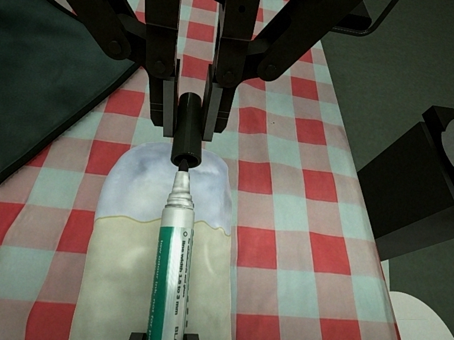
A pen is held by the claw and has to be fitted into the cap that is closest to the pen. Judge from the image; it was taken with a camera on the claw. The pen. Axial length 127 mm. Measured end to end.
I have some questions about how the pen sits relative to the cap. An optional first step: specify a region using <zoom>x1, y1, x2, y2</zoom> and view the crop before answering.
<zoom>140, 110, 240, 210</zoom>
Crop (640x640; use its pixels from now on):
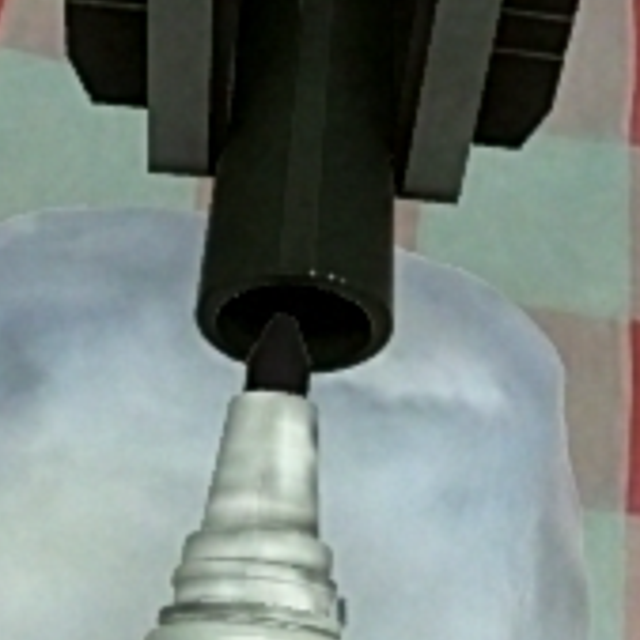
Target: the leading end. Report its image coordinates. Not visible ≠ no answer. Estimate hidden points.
(284, 316)
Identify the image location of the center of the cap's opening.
(294, 327)
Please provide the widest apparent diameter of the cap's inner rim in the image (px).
155
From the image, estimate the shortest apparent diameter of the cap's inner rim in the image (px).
78
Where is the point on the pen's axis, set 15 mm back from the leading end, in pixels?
(264, 494)
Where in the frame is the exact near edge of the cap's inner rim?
(297, 286)
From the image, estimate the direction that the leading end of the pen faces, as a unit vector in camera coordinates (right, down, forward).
[0.05, -0.95, 0.32]
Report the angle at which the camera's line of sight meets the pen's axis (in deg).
70
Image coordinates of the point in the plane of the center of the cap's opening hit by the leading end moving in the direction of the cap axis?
(285, 304)
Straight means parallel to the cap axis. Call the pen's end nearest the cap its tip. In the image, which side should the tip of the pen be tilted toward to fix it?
Left
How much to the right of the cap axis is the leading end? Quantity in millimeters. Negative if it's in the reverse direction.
-1
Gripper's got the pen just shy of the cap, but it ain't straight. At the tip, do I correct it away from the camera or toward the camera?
Away
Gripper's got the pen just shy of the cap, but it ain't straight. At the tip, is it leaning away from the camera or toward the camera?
Toward
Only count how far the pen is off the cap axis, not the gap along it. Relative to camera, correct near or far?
Far
